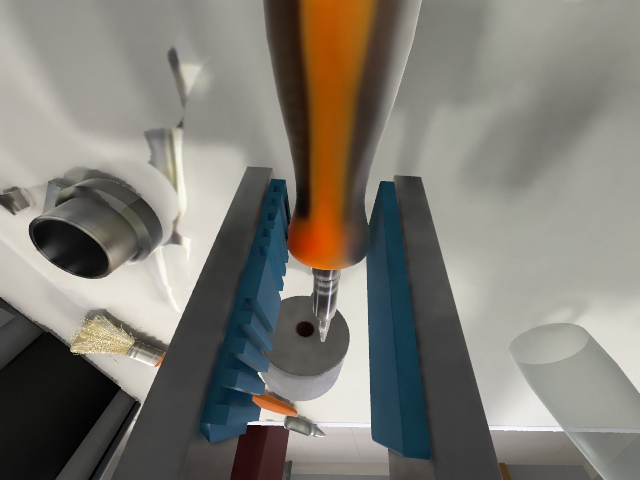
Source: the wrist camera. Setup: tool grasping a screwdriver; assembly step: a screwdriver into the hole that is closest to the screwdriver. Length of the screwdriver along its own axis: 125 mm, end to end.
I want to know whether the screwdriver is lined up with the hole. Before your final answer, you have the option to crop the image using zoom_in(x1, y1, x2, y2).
zoom_in(240, 270, 380, 410)
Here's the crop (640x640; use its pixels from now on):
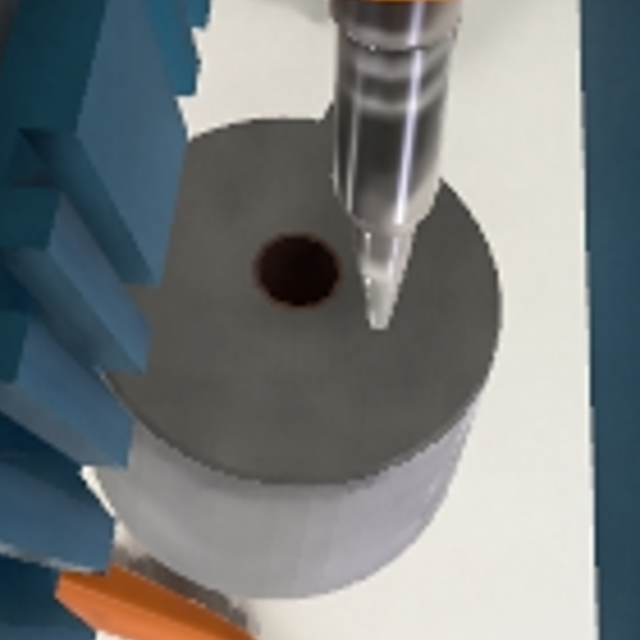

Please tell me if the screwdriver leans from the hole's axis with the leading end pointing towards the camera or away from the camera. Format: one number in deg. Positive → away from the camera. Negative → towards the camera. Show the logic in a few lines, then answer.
If it were straight, the screwdriver would be seen about 35° from end-on
It's seen about 33° from end-on
Its tail end leans 35 - 33 = 2° towards the camera, so its leading end points away from the camera
Final answer: 2

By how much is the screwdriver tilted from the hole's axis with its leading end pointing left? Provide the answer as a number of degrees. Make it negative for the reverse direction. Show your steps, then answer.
Leading end at (378, 320)
30 mm back along its center line: (392, 61)
If it were straight, that would be at (440, 62)
The difference has a component of 47.2 px left
At about 14.57 px/mm, that's 47.2 / 14.57 = 3.2 mm
Its tail end leans asin(3.2 / 30) = 6° that way, so its leading end points right
Final answer: -6

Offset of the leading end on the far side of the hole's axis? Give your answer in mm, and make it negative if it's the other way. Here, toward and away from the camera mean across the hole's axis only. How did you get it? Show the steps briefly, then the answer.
Leading end at (378, 320), hole at (298, 270)
Gap along the axis ≈ 5.6 mm
Pushed straight in, it lands at (369, 359)
Its miss has a component of 71.2 px towards the camera
Scale that way ≈ 9.93 px/mm
Offset = 71.2 / 9.93 = 7.2 mm
Final answer: -7.2
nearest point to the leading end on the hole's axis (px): (304, 232)
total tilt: 6 degrees
